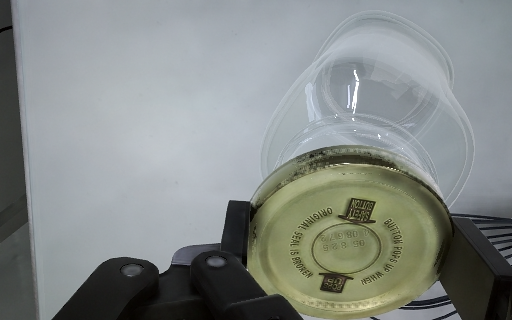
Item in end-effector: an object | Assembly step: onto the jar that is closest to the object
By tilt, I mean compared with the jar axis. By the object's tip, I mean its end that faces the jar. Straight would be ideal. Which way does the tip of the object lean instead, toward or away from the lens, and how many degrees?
Toward the lens, 7°
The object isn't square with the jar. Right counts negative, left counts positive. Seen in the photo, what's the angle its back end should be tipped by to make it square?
14°
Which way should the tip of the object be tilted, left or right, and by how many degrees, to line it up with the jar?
Right, 14 degrees
